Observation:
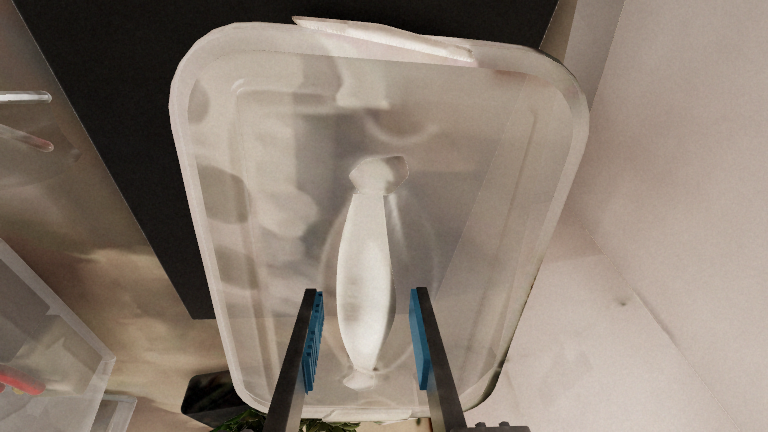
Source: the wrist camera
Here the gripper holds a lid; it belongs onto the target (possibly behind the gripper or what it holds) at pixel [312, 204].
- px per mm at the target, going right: 1.7
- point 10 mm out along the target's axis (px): (311, 216)
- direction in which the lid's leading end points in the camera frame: [-0.04, -0.48, 0.88]
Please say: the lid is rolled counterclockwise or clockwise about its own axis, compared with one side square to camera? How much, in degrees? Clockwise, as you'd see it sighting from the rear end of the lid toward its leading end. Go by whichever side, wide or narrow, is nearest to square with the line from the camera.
clockwise, 4.4°
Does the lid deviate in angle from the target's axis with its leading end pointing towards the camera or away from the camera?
away
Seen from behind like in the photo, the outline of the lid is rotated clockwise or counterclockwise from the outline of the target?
counterclockwise
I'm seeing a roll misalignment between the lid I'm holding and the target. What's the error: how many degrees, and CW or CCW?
1.8° CCW
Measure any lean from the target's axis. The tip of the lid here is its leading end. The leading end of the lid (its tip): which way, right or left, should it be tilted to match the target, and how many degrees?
Left, 4.0°
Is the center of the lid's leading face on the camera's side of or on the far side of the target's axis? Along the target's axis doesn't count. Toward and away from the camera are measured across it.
far side
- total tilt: 15.1°
